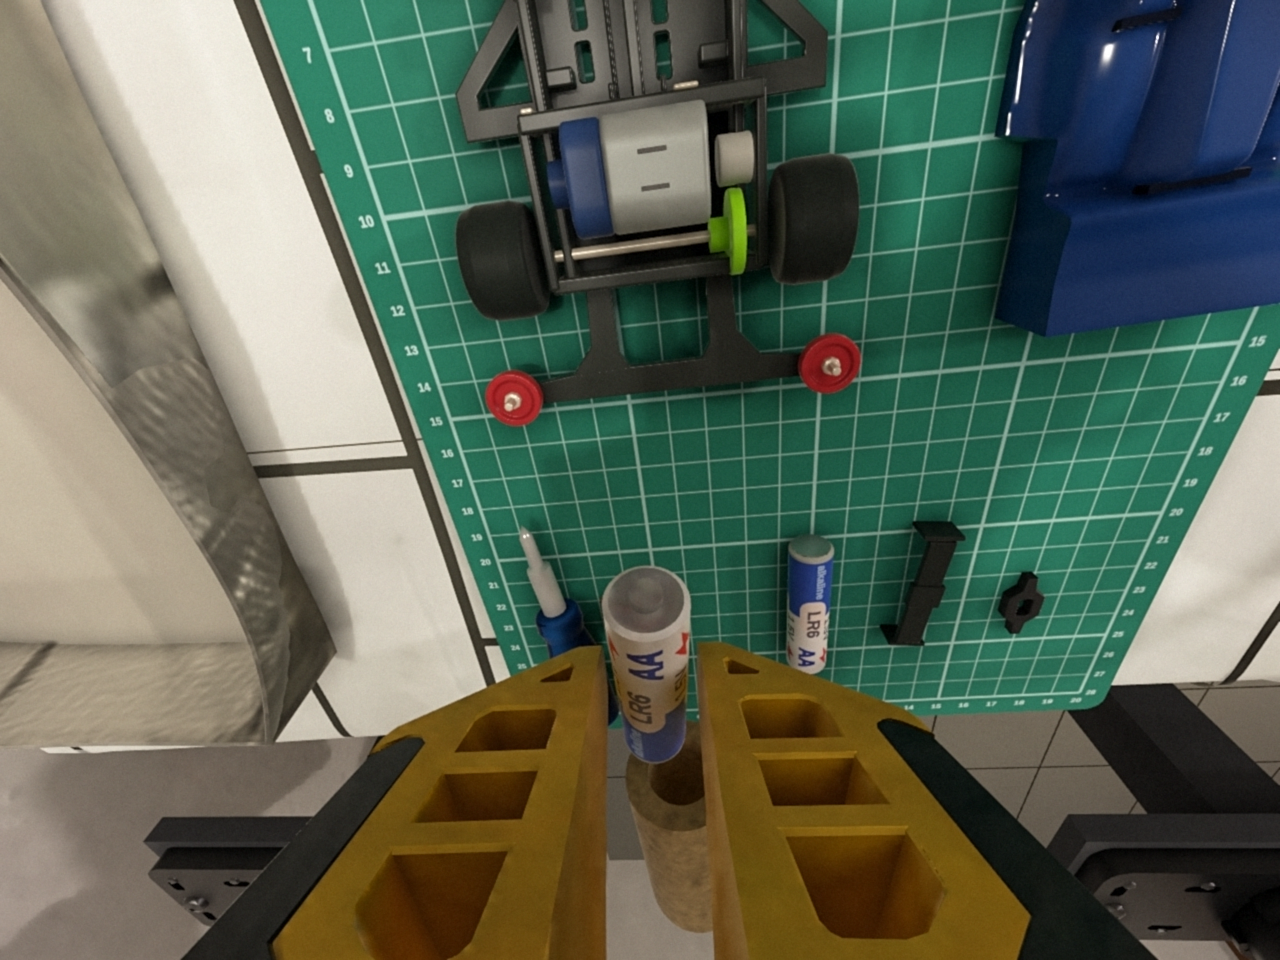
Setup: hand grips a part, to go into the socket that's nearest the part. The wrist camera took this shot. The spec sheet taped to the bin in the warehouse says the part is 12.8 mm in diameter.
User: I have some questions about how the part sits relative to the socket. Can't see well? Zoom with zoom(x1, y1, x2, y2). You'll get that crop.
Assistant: zoom(450, 560, 810, 920)
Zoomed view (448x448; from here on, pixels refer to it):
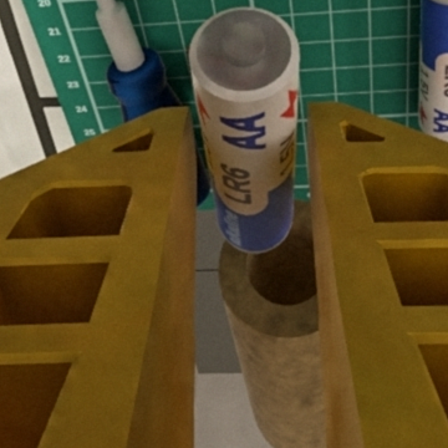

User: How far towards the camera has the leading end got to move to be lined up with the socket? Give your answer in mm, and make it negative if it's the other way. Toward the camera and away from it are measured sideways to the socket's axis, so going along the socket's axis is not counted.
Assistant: -0.5

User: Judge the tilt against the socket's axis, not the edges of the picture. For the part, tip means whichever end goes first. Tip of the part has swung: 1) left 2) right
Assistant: 1

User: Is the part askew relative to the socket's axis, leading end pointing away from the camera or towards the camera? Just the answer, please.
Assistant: away

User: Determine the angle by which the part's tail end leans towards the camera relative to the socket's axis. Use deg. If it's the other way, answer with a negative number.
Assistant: 14

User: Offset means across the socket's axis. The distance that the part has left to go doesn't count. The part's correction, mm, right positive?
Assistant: 4.1 mm

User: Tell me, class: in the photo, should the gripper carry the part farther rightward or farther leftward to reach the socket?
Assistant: It should carry it farther rightward.
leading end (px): (254, 214)
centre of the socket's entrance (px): (287, 261)
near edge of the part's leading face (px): (261, 255)
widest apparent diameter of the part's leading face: 80 px
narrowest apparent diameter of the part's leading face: 75 px
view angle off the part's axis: 20°
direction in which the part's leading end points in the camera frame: [0.05, 0.73, 0.68]
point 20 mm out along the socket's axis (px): (276, 192)
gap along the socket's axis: 16.2 mm
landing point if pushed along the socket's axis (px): (265, 269)
